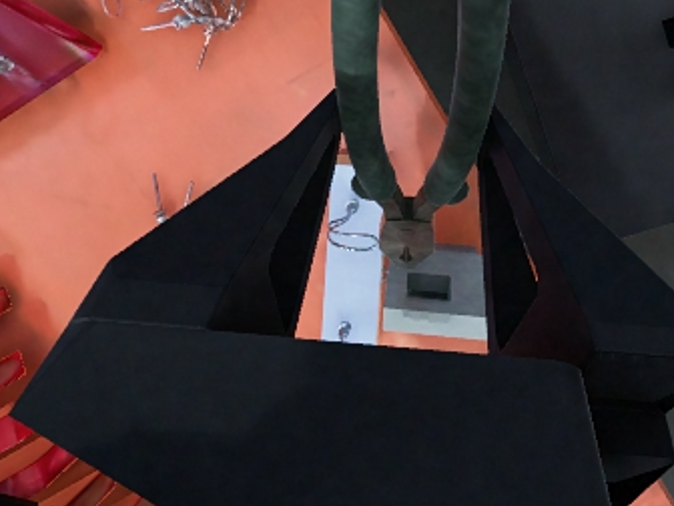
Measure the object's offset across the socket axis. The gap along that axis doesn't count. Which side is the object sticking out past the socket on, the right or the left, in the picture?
left
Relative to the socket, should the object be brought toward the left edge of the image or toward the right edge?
It should be brought toward the right edge.
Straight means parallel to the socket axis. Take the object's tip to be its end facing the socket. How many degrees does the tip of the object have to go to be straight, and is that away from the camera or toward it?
10°, toward the camera
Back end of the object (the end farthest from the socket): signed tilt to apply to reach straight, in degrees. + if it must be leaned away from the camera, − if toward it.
10°
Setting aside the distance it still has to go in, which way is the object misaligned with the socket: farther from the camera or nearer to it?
Farther
